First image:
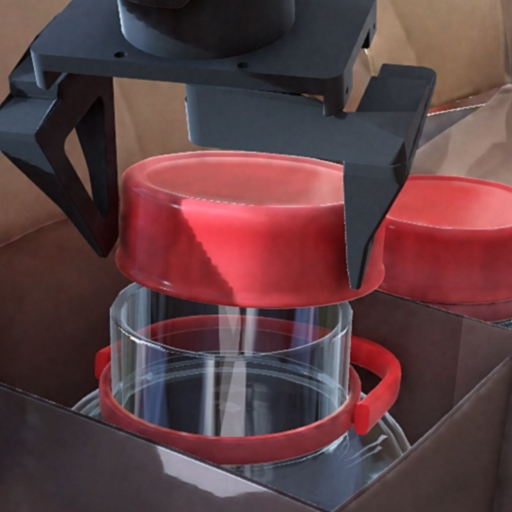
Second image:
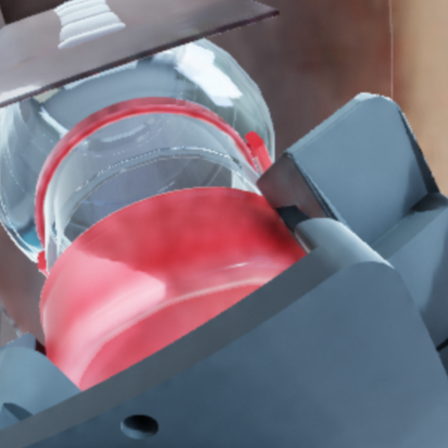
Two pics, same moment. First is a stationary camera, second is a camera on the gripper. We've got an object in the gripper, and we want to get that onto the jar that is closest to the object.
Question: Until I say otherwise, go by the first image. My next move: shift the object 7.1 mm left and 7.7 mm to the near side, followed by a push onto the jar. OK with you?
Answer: Not yet. Swing the object's tail end 2.1° left and 3.2° to the near side, pivoting on its leading end. Then make that move, and slide it straight on.
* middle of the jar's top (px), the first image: (232, 305)
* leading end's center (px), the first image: (250, 264)
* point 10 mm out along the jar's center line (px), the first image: (232, 282)
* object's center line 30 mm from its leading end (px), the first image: (254, 193)
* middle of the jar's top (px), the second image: (168, 258)
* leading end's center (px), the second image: (180, 301)
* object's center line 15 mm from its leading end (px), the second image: (191, 329)
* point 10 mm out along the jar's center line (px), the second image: (174, 273)
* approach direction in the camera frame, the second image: [-0.20, -0.40, 0.89]
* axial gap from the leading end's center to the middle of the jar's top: 15.3 mm
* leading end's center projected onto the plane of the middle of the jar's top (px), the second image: (171, 276)
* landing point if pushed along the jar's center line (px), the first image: (249, 299)
